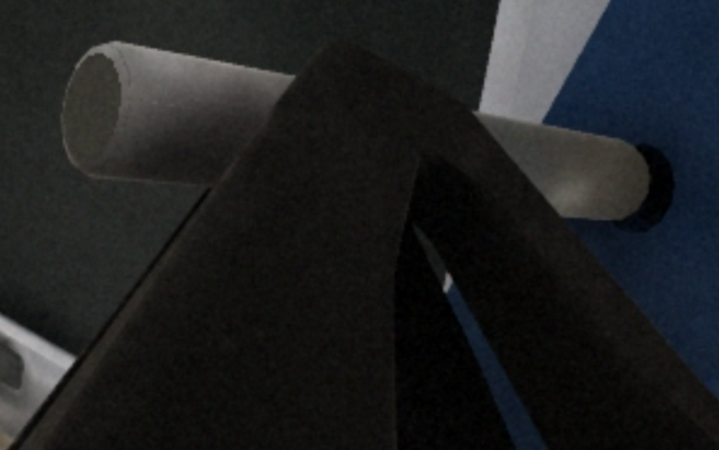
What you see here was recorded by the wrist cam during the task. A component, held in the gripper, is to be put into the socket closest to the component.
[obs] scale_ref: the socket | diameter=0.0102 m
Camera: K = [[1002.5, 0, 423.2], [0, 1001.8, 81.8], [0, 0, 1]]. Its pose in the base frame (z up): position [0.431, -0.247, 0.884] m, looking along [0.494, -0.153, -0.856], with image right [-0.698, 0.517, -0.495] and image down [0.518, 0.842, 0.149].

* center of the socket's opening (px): (637, 188)
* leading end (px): (617, 180)
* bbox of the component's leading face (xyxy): [583, 140, 652, 220]
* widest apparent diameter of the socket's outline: 90 px
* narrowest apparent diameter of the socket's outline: 71 px
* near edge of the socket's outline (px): (673, 196)
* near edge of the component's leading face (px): (652, 188)
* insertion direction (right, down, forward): [0.77, 0.21, 0.61]
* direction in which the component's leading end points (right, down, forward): [0.67, 0.14, 0.73]
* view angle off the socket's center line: 40°
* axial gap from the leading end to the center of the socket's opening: 0.8 mm
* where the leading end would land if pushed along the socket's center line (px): (621, 181)
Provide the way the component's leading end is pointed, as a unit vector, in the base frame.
[-0.04, 0.36, -0.93]
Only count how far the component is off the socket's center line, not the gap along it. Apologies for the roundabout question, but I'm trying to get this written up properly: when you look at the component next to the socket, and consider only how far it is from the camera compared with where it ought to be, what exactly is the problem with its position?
It's too far from the camera
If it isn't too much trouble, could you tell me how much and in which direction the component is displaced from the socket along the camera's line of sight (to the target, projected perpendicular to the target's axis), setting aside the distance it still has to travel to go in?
2.3 mm away from the camera
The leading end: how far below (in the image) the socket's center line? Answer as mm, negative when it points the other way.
-0.3
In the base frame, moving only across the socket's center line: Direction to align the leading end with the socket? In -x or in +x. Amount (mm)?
-x, 1.6 mm
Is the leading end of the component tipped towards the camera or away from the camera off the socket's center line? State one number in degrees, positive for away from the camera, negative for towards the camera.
9
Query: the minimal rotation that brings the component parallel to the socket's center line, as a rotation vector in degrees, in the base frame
[8, 5, 2]
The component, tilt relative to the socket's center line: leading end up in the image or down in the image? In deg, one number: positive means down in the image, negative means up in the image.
-3
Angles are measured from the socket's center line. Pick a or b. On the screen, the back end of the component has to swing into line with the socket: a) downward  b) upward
b
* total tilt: 10°
